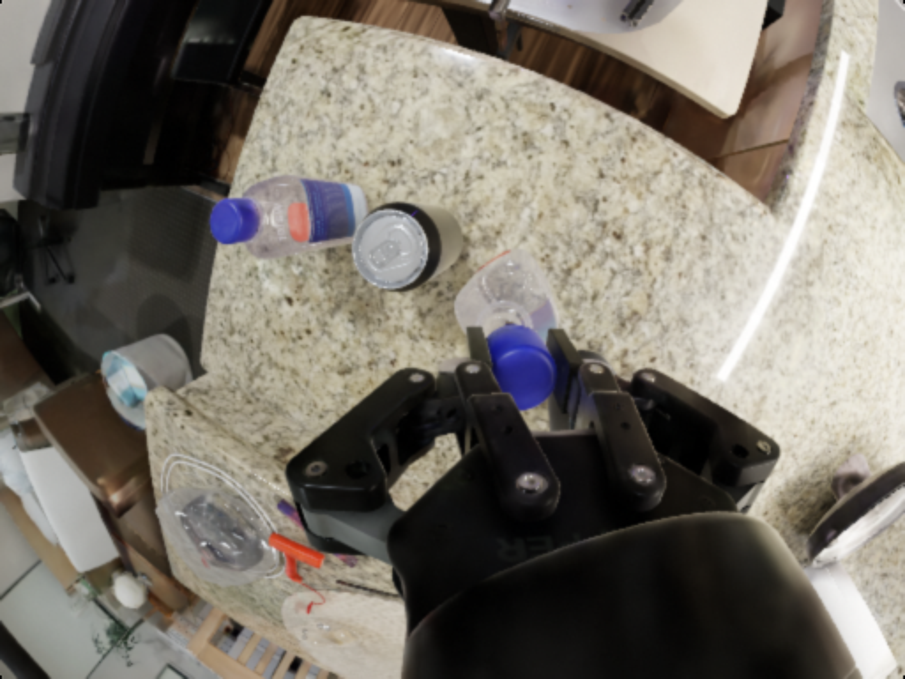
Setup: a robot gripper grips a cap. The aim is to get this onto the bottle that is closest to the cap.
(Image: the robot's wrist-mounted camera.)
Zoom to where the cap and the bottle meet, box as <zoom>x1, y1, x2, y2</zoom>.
<zoom>430, 250, 610, 430</zoom>
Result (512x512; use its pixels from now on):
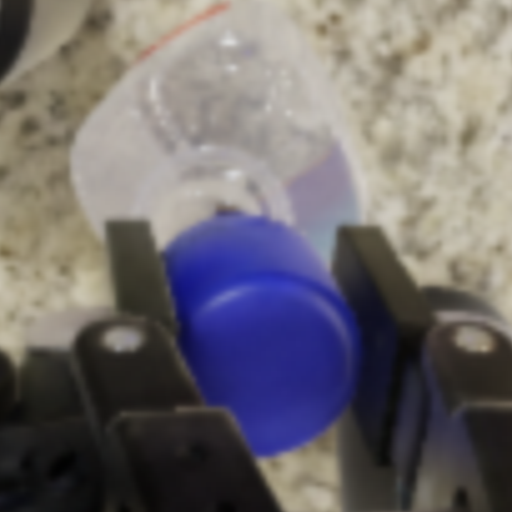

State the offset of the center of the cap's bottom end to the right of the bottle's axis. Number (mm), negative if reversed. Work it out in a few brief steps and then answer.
Leading end at (235, 304), bottle at (205, 253)
Gap along the axis ≈ 33.4 mm
Pushed straight on, it lands at (242, 241)
Its miss has a component of 34.2 px to the right
Scale that way ≈ 5.38 px/mm
Offset = 34.2 / 5.38 = 6.4 mm
Final answer: +6.4

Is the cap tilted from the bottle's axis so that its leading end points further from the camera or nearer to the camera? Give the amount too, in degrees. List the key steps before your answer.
Leading end at (235, 304)
20 mm back along its center line: (259, 365)
If it were straight, that would be at (229, 353)
The difference has a component of 8.5 px further from the camera
At about 6.59 px/mm, that's 8.5 / 6.59 = 1.3 mm
Its rear end leans asin(1.3 / 20) = 4° that way, so its leading end points nearer to the camera
Final answer: 4° nearer

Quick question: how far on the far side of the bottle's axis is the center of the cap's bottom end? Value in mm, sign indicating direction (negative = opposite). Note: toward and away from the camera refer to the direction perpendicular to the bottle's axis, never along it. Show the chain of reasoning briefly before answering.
Leading end at (235, 304), bottle at (205, 253)
Gap along the axis ≈ 33.4 mm
Pushed straight on, it lands at (242, 241)
Its miss has a component of 17.8 px nearer to the camera
Scale that way ≈ 5.15 px/mm
Offset = 17.8 / 5.15 = 3.5 mm
Final answer: -3.5

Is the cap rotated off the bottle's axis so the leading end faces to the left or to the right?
Left

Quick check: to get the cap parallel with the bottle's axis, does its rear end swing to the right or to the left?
Left

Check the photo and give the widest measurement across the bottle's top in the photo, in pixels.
137

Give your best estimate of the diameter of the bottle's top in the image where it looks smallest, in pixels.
128

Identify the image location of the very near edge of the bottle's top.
(215, 188)

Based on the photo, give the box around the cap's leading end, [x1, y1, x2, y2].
[138, 212, 330, 389]

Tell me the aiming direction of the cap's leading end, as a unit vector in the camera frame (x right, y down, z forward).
[-0.03, -0.39, 0.92]
